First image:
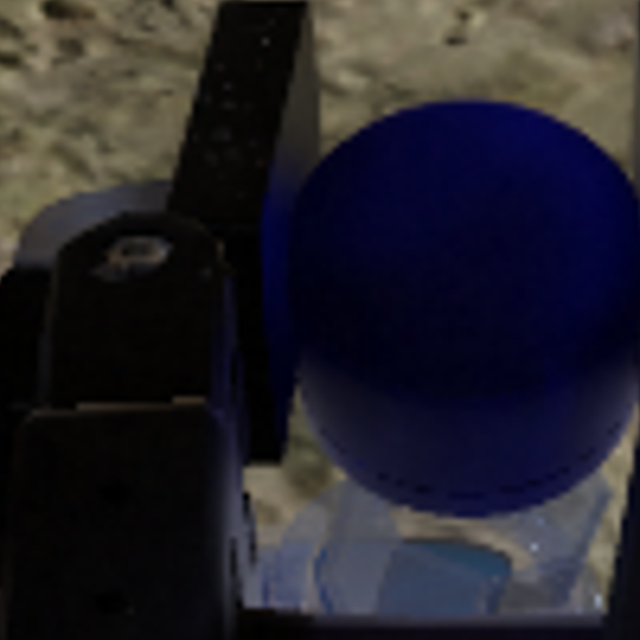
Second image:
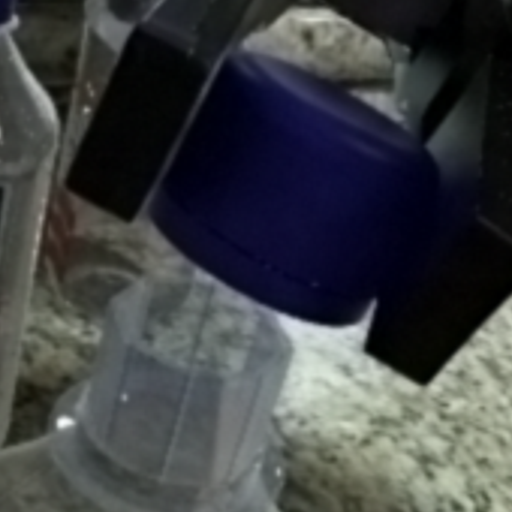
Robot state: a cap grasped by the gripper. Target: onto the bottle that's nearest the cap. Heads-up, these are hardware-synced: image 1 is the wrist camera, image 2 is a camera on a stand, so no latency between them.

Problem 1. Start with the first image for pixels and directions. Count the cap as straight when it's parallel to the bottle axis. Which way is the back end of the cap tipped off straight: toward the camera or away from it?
The back end is tipped toward the camera.
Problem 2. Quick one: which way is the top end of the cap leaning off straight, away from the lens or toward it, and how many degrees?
Toward the lens, 11°
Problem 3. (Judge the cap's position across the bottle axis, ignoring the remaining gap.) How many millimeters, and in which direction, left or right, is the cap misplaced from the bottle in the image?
4.2 mm, left
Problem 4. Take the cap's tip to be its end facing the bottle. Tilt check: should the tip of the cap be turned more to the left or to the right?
left
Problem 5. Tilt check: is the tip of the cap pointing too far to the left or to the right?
right
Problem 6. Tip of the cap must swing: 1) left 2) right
1
